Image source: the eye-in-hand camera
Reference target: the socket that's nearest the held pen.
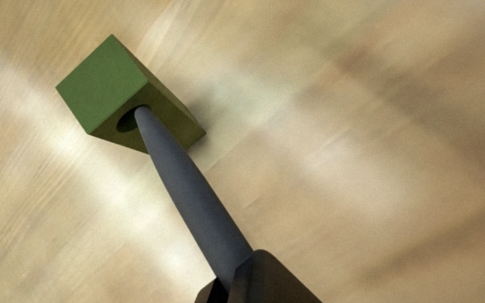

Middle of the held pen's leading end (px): (140, 111)
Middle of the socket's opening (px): (134, 118)
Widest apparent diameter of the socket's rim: 42 px
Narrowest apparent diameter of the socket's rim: 19 px
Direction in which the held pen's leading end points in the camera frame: [-0.49, -0.74, 0.46]
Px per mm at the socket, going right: 3.2
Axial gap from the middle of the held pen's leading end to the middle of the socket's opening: 2.7 mm
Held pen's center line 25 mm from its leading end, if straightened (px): (190, 177)
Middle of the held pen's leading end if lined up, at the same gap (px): (139, 125)

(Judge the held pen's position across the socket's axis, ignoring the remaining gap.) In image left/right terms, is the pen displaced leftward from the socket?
No

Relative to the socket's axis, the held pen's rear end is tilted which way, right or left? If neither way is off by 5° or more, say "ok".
ok

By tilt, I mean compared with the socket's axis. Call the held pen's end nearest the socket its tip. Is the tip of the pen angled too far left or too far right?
Too far right

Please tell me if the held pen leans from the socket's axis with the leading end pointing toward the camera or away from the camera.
Away

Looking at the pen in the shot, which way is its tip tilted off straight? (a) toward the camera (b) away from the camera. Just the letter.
b

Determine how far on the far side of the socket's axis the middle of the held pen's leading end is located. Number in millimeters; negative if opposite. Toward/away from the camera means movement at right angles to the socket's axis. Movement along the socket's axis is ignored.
-7.4

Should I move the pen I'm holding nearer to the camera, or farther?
I should move it farther.
